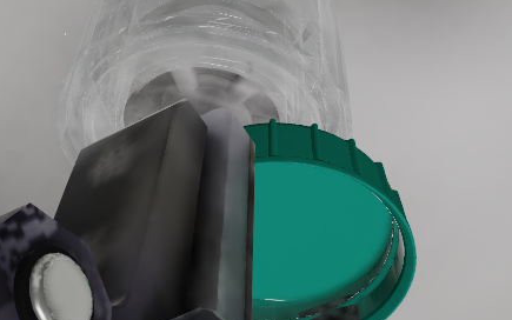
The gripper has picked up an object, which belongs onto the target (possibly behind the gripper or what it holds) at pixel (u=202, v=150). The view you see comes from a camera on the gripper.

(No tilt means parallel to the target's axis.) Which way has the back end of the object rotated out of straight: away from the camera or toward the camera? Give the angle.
Toward the camera, 10.4°
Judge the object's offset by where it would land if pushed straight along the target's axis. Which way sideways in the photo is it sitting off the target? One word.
right
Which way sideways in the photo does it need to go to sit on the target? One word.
left
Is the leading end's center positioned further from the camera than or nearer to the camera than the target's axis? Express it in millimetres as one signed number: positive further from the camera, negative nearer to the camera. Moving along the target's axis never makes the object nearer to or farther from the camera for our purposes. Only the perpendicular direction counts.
9
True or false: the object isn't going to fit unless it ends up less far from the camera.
True
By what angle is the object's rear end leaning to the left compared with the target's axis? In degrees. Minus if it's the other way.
-0.1
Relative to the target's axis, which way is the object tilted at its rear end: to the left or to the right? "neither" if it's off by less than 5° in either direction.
neither
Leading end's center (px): (273, 216)
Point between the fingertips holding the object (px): (257, 242)
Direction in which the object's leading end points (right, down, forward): [0.03, -0.55, 0.84]
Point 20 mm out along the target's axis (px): (190, 257)
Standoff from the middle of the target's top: 5 mm
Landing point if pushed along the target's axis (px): (274, 193)
